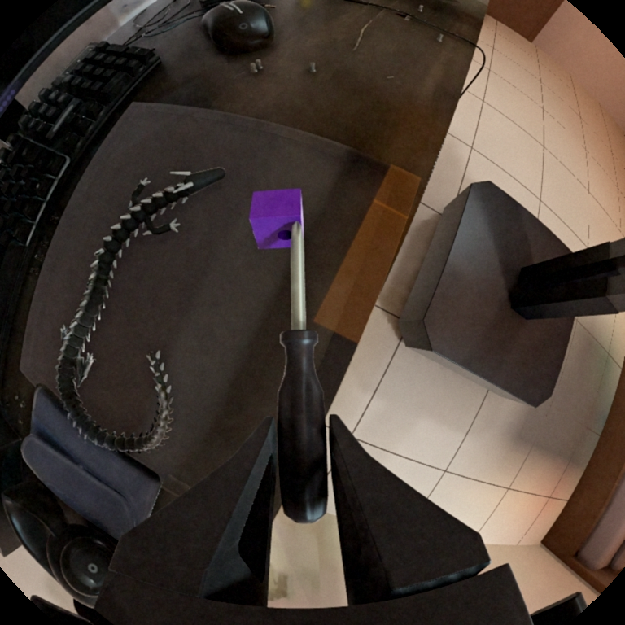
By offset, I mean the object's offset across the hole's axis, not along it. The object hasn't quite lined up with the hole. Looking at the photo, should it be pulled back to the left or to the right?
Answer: It should be pulled back to the left.
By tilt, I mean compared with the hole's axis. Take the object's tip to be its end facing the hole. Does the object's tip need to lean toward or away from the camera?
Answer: It needs to lean away from the camera.
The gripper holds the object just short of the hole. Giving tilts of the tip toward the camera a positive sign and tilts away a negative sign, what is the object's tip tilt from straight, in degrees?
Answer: +9°
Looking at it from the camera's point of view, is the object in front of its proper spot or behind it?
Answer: front
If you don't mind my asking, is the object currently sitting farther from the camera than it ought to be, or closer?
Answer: closer
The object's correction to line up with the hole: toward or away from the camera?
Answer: Away
